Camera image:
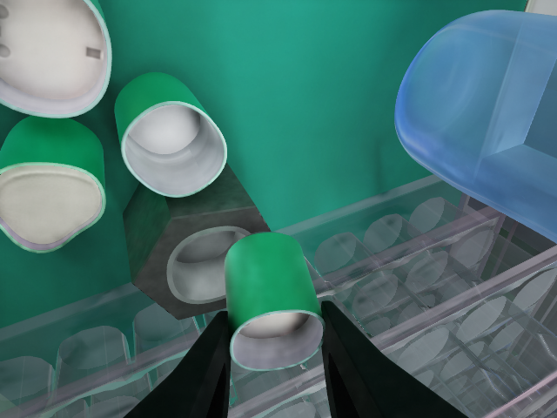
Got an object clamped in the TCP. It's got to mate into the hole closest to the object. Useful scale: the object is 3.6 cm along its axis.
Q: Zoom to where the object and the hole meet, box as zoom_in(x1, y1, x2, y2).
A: zoom_in(110, 108, 420, 418)
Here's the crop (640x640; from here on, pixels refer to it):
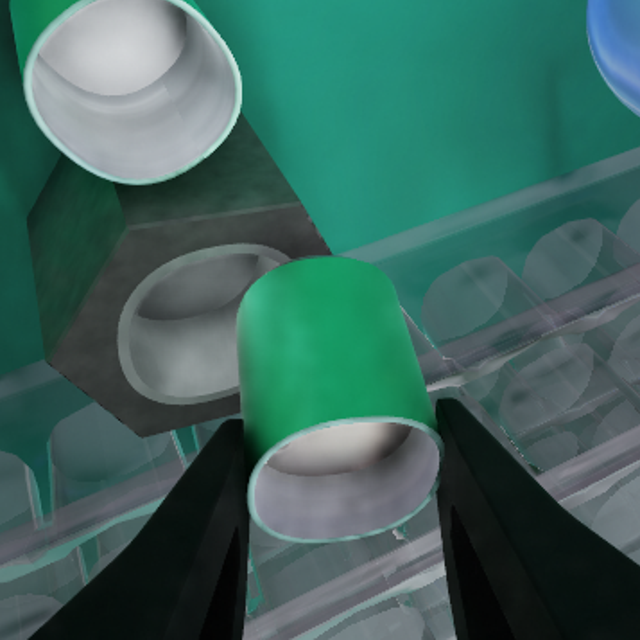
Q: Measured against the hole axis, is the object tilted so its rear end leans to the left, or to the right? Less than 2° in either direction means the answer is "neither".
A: left
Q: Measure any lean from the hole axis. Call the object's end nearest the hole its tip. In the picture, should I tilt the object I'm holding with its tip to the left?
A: Yes
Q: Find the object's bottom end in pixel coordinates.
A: (314, 305)
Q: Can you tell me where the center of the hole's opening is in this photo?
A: (216, 328)
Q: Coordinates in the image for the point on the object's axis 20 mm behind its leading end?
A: (331, 396)
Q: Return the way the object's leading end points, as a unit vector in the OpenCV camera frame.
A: [-0.17, -0.61, 0.77]
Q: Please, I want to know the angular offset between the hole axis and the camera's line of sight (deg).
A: 46
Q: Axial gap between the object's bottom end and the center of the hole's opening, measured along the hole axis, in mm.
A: 2.9 mm
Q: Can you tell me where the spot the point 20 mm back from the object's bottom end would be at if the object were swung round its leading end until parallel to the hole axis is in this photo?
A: (360, 386)
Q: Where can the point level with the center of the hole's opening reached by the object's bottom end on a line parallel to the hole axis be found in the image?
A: (308, 295)
